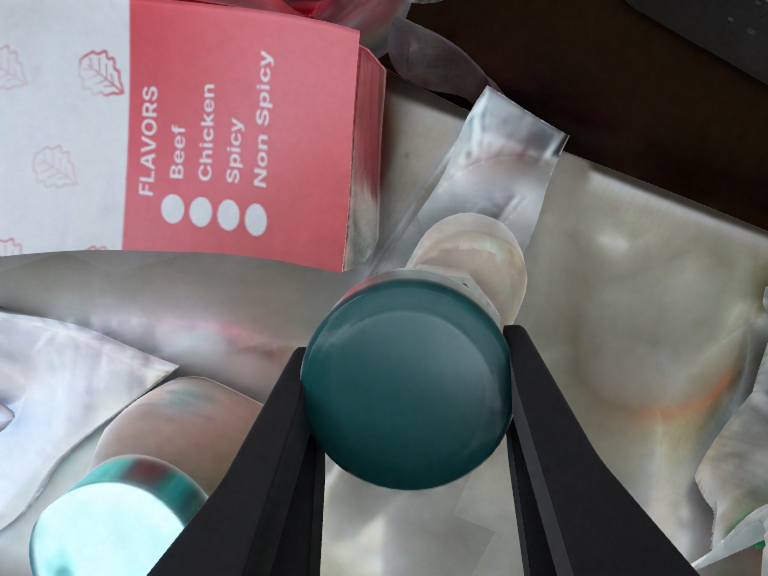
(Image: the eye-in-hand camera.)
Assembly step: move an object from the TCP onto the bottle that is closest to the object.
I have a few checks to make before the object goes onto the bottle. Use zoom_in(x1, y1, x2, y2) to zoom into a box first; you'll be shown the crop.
zoom_in(280, 200, 620, 540)
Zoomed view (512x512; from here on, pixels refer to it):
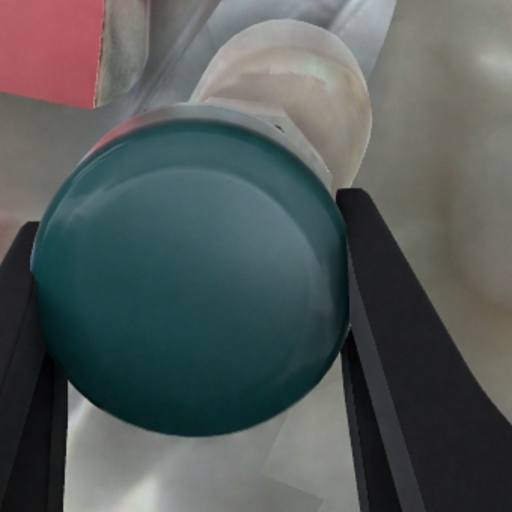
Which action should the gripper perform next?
Shift the object 5.2 mm to the right. Then slide it straight on.
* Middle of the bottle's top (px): (235, 203)
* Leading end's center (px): (195, 239)
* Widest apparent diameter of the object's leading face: 276 px
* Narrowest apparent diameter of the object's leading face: 268 px
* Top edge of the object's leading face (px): (196, 101)
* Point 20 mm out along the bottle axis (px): (235, 234)
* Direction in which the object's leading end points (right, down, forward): [0.06, -0.13, 0.99]
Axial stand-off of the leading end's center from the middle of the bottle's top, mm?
Hard to tell from nearly end-on: roughly 16 to 32 mm. A side view would settle it.
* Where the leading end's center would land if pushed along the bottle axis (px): (201, 201)
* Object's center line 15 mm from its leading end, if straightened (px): (190, 270)
